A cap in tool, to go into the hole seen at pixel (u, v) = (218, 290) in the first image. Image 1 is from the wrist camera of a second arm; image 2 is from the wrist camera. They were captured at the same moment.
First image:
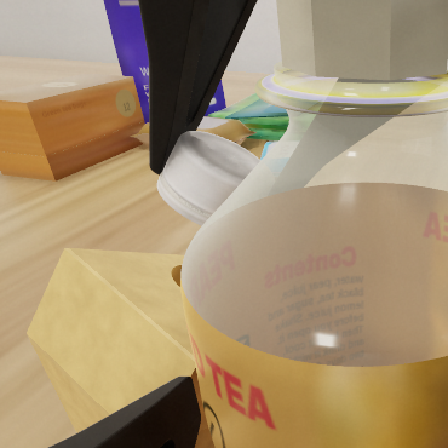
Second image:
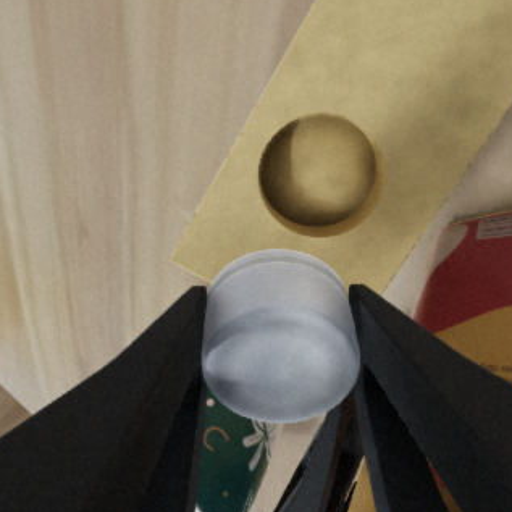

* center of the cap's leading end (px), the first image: (209, 203)
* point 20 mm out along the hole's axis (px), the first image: (243, 243)
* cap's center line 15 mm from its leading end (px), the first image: (229, 160)
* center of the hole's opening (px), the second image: (321, 177)
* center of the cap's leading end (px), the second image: (276, 309)
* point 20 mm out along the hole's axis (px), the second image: (332, 194)
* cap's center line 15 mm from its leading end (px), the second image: (280, 366)
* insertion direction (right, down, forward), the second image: [0.04, -0.18, 0.98]
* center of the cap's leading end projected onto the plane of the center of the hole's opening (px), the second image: (273, 254)
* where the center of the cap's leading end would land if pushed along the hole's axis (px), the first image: (164, 291)

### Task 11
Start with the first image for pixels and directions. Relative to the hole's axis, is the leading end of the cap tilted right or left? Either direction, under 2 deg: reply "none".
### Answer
none

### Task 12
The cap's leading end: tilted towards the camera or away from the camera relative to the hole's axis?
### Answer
away

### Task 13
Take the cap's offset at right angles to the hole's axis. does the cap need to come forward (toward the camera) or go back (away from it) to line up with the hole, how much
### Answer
back, 20.5 mm

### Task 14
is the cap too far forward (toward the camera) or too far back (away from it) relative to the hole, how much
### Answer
too far forward, 20.5 mm
